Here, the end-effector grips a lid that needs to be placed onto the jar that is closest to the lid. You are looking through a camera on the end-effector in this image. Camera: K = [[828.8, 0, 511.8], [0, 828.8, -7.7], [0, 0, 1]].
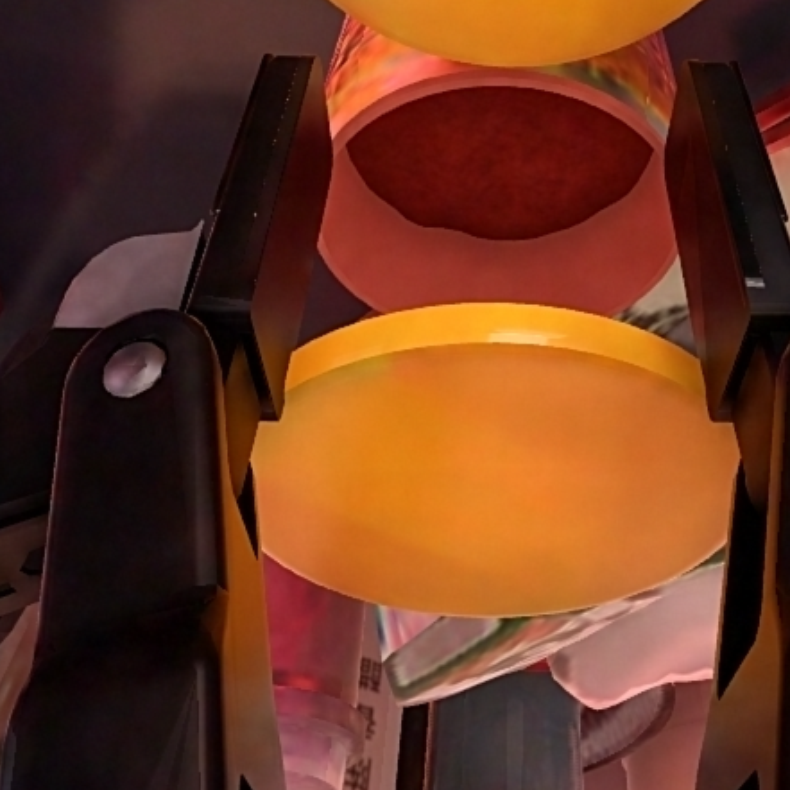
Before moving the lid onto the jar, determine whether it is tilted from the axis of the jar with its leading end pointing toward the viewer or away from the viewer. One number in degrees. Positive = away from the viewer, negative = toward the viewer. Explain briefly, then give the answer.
If it were straight, the lid would be seen about 62° from end-on
It's seen about 62° from end-on
Its rear end leans 62 - 62 = 0°
Final answer: 0

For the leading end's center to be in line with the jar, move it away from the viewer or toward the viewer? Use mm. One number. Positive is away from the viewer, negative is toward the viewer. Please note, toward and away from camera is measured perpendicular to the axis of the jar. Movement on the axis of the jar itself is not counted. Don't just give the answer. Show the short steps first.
Leading end at x=491, y=466, jar at x=498, y=226
Gap along the axis ≈ 35.9 mm
Pushed straight on, it lands at x=496, y=246
Its miss has a component of 20.3 px away from the viewer
Scale that way ≈ 4.16 px/mm
Offset = 20.3 / 4.16 = 4.9 mm
Final answer: -4.9
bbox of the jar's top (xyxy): [308, 77, 687, 342]
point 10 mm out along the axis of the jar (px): x=497, y=276
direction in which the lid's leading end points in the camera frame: [-0.01, -0.54, 0.84]
